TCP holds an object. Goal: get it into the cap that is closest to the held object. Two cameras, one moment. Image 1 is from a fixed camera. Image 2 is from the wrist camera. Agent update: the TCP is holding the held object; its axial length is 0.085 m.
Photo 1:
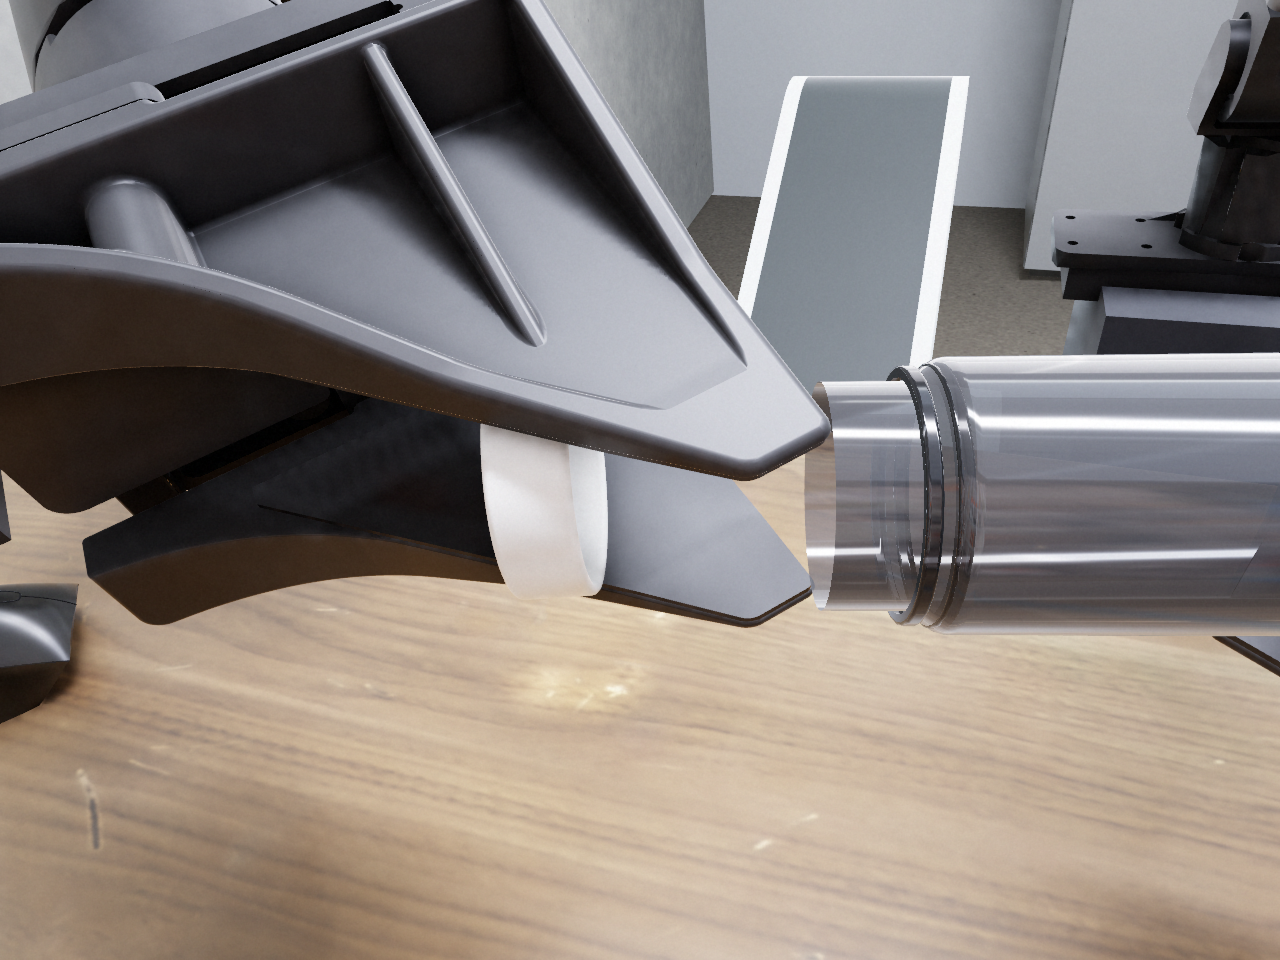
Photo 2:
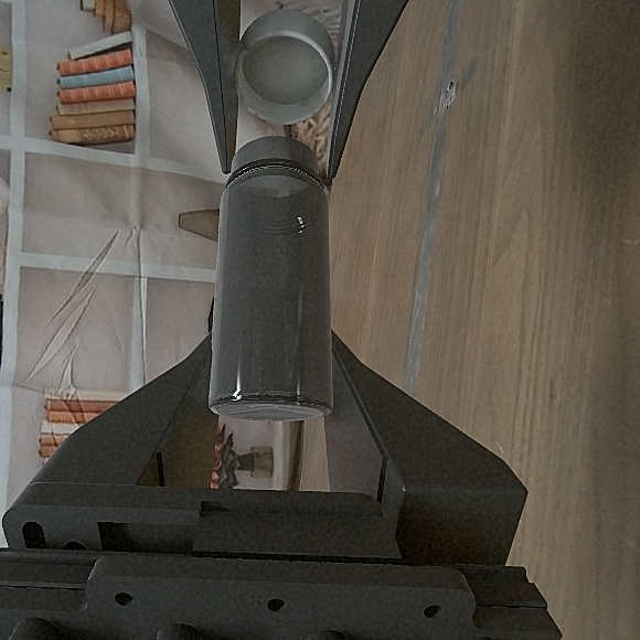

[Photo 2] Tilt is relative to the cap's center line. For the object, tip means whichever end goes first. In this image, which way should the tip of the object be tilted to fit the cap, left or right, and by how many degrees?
Right, 4 degrees
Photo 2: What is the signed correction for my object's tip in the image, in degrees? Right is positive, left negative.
4°
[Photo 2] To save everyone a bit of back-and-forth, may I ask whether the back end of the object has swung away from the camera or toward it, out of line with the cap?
Away
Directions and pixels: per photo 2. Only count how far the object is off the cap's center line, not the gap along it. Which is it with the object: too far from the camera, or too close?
Too far from the camera, 7.8 mm.
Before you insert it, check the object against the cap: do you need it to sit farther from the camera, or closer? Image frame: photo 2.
Closer
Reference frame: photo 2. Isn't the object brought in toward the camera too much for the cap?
No
